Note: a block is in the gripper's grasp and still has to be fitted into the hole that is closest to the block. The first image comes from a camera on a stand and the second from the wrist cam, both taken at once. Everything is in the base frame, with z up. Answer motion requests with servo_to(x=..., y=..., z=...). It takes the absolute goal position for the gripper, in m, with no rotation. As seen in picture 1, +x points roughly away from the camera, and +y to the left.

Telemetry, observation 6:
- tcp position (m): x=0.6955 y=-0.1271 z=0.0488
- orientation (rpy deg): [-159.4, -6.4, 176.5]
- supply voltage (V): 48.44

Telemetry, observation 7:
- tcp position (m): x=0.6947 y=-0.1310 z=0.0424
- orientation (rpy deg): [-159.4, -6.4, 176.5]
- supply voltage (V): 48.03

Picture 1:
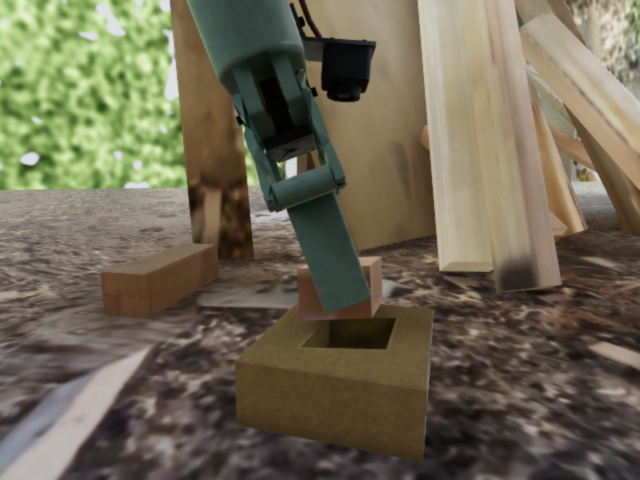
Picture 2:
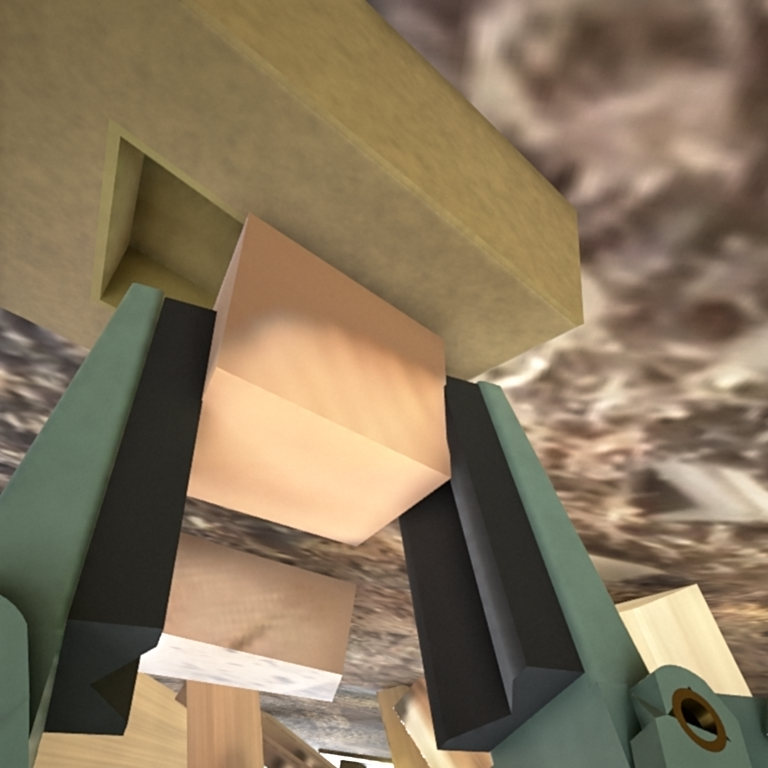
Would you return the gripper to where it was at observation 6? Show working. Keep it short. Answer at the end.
Now at x=0.6947 y=-0.1310 z=0.0424
Move by x=0.0008 y=0.0039 z=0.0064
x: 0.6947 + 0.0008 = 0.6955
y: -0.1310 + 0.0039 = -0.1271
z: 0.0424 + 0.0064 = 0.0488
Answer: servo_to(x=0.6955, y=-0.1271, z=0.0488)

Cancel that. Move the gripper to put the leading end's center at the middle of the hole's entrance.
servo_to(x=0.6767, y=-0.1332, z=0.0378)

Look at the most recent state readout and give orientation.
[-159.4, -6.4, 176.5]

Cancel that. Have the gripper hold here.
servo_to(x=0.6947, y=-0.1310, z=0.0424)
